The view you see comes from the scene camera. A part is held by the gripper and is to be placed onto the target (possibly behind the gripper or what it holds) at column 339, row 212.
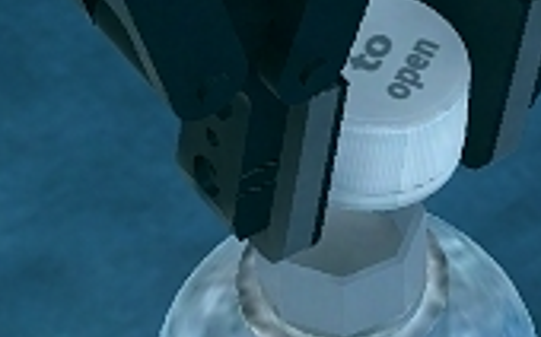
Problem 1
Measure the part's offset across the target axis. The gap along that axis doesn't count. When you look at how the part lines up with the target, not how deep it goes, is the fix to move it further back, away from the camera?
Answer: No
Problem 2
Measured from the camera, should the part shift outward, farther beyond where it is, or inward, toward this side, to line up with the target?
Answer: Inward
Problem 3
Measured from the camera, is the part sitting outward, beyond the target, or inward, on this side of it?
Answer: Outward
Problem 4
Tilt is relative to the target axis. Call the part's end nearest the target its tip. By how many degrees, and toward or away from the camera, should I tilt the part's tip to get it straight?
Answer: 8 degrees, away from the camera.
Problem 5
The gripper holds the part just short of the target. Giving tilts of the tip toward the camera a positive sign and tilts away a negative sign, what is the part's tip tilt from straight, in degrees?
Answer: +8°
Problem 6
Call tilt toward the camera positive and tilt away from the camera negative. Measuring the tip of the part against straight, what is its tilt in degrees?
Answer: +8°
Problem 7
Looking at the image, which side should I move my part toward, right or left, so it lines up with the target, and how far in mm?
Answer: Left, 3.1 mm
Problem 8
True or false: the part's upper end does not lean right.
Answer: false
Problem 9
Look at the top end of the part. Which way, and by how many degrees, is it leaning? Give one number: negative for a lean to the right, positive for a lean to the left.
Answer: -9°
